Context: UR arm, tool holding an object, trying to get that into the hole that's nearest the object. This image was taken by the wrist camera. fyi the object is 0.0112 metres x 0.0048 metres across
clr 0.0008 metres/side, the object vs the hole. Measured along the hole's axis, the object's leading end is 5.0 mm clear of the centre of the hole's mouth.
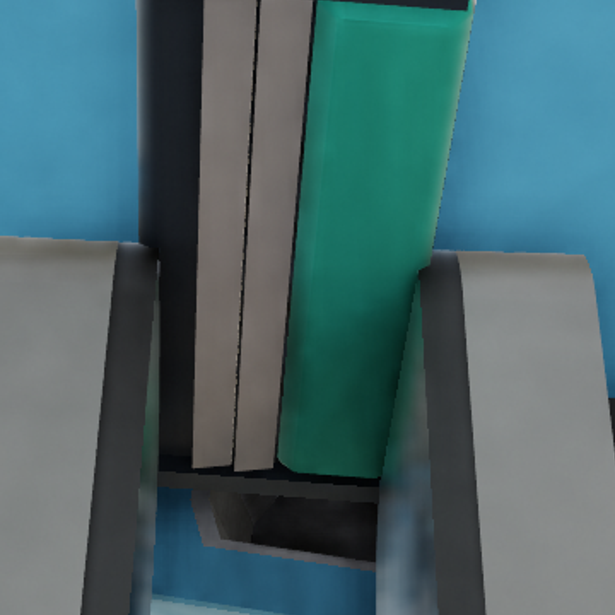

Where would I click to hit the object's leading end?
[268, 450]
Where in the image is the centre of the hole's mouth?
[350, 488]
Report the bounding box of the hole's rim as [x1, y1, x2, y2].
[208, 409, 491, 575]
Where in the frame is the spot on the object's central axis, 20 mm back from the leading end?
[287, 214]
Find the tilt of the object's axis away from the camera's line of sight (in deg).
27
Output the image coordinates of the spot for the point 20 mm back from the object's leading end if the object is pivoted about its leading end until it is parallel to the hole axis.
[212, 306]
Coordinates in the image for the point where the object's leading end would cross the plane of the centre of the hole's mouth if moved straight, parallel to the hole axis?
[279, 478]
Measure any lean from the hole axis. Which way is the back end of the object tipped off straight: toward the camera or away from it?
The back end is tipped away from the camera.
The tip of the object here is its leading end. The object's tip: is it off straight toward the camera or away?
Toward, by 8°.
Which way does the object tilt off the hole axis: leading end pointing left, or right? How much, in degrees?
11° left
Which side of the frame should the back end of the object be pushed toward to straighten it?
Left
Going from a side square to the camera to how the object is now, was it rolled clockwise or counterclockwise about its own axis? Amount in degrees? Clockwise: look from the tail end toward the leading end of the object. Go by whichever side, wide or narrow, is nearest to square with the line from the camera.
0°
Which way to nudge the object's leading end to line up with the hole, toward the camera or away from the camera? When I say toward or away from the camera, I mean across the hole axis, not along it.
toward
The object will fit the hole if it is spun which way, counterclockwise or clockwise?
clockwise
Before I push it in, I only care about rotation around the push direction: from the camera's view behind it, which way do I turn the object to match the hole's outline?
Clockwise
